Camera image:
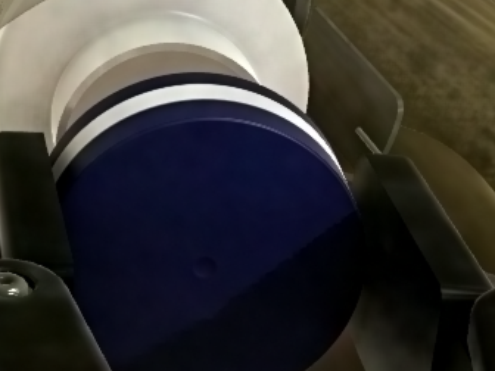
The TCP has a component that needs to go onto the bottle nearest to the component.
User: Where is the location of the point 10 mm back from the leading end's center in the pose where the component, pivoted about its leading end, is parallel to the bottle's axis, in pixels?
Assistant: [200, 253]
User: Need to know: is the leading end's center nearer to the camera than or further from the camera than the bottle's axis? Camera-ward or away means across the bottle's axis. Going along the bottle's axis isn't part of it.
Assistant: Further
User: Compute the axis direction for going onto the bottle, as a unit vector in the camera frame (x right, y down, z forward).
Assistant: [-0.01, -0.28, 0.96]
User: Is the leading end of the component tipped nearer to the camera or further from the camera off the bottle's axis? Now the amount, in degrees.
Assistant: 0.1° nearer
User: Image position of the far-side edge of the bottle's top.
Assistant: [198, 244]
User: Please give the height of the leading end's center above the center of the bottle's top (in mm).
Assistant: 17.9
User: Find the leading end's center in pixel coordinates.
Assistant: [188, 216]
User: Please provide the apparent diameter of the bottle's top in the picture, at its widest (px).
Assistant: 224
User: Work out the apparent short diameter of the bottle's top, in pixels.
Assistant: 204
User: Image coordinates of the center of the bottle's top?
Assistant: [166, 148]
